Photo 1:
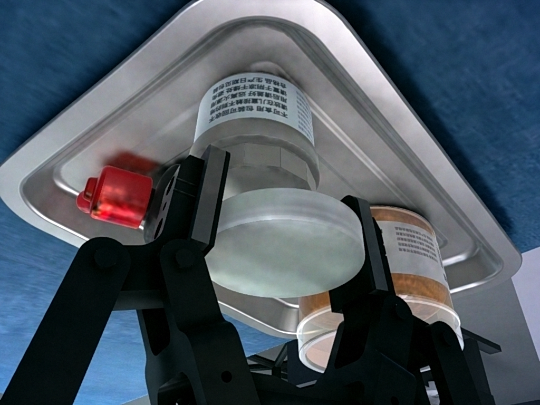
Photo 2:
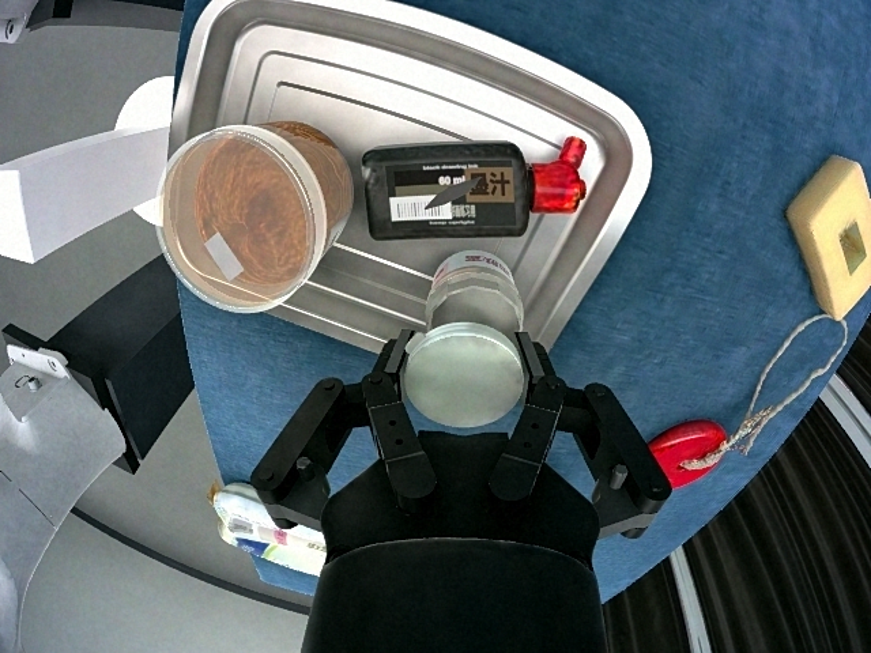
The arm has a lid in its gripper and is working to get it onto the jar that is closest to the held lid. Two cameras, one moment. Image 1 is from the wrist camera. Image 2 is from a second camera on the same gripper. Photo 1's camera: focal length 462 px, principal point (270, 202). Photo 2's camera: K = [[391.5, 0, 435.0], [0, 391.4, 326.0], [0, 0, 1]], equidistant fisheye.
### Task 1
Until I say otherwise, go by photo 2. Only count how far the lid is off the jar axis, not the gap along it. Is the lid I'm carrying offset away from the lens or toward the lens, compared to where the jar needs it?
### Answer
It's offset away from the lens.
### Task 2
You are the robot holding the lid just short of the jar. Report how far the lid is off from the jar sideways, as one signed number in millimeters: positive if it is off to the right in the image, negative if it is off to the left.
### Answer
-5.3 mm
